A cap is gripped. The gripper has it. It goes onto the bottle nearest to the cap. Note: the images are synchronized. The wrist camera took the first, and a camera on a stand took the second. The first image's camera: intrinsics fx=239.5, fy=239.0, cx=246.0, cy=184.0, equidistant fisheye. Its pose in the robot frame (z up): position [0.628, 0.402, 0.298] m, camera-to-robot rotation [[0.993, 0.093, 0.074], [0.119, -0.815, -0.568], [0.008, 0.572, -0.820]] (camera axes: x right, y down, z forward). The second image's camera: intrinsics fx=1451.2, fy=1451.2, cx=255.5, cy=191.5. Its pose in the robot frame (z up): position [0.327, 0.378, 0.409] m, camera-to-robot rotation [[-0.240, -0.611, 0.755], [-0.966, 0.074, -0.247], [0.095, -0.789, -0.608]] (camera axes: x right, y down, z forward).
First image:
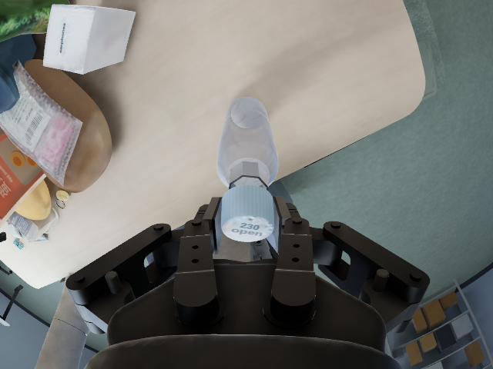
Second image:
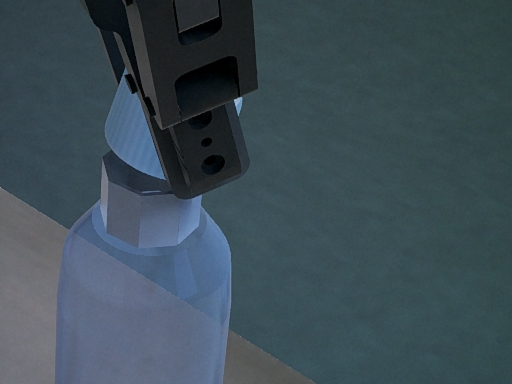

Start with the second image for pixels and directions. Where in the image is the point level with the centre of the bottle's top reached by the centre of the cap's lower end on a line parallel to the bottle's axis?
[162, 165]
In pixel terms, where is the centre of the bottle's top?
[152, 165]
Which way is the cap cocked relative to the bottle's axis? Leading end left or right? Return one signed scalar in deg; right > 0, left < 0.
-13
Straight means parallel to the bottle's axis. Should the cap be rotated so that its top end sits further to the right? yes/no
no
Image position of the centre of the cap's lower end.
[163, 146]
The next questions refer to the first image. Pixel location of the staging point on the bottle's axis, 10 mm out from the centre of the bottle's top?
[248, 201]
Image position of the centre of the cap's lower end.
[247, 201]
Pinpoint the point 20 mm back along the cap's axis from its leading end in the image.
[247, 226]
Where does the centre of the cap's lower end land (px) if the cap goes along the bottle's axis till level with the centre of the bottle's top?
[247, 195]
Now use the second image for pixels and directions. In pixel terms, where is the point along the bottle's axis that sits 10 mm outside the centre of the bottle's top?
[154, 136]
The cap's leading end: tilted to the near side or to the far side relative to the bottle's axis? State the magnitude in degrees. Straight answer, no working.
near side, 4°
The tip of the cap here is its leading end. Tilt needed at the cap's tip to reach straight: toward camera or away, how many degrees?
Away, 4°
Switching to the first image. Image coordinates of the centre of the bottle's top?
[248, 192]
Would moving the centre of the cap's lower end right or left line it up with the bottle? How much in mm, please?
right, 0.6 mm
